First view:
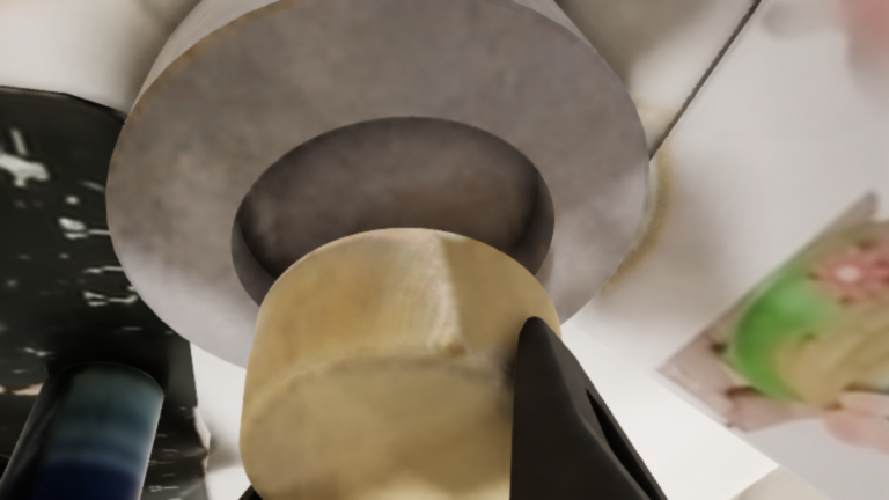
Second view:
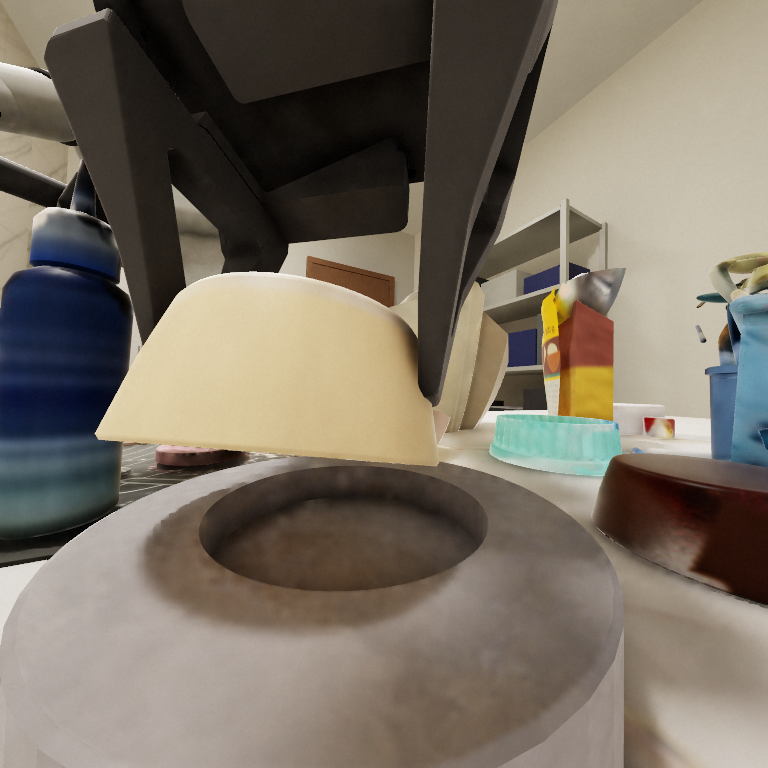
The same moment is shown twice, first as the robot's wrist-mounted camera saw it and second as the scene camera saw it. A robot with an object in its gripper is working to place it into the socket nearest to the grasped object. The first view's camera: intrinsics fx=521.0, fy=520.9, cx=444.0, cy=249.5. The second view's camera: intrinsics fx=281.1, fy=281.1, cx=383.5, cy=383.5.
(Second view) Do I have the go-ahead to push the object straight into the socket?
No. Tilt the object's back end 6 degrees to the left and 13 degrees toward the viewer, pivoting on its leading end. Move the object 14 mm to the right and 8 mm away from the viewer. Then slide it straight in.
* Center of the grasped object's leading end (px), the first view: [409, 353]
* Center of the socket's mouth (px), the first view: [400, 255]
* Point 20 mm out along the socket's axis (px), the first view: [411, 330]
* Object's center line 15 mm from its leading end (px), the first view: [406, 408]
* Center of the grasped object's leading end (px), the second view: [291, 455]
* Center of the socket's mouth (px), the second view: [350, 500]
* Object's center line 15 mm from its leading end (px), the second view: [302, 391]
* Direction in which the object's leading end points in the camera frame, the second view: [-0.08, 0.96, -0.27]
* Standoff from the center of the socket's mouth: 14 mm
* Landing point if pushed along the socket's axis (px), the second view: [289, 517]
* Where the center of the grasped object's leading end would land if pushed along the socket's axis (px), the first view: [402, 303]

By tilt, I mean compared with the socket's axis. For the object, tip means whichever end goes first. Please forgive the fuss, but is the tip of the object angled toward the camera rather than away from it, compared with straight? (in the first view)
No
